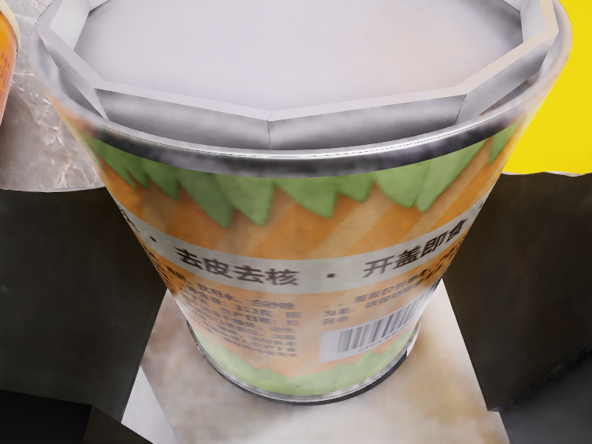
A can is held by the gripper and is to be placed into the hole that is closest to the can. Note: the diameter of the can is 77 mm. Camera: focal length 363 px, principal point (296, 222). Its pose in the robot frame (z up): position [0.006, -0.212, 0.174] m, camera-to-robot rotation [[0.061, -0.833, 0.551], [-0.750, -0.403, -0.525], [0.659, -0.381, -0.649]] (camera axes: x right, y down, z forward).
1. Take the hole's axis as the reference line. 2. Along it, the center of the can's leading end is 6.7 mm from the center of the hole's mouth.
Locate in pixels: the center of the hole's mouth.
(303, 285)

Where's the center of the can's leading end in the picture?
(302, 274)

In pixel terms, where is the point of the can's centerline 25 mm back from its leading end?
(301, 227)

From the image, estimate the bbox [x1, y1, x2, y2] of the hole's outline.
[187, 211, 420, 405]

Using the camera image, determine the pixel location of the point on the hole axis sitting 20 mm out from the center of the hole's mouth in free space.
(304, 245)

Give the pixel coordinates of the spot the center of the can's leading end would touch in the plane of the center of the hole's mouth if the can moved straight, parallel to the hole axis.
(302, 287)

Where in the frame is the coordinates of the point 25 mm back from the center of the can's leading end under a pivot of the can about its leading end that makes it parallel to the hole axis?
(302, 218)

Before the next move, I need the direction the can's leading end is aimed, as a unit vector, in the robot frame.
[-0.10, -0.68, -0.73]

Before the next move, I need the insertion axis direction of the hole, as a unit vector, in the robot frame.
[-0.24, -0.66, -0.71]

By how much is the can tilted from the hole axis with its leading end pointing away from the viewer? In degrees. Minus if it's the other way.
8

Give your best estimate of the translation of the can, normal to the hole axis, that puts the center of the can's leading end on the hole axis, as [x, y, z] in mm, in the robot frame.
[0.5, -0.4, 0.2]

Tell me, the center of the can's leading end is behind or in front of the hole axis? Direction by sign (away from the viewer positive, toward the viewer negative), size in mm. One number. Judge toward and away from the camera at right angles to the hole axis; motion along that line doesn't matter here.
-0.5

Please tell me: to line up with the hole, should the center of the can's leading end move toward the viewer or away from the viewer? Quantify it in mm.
0.5 mm away
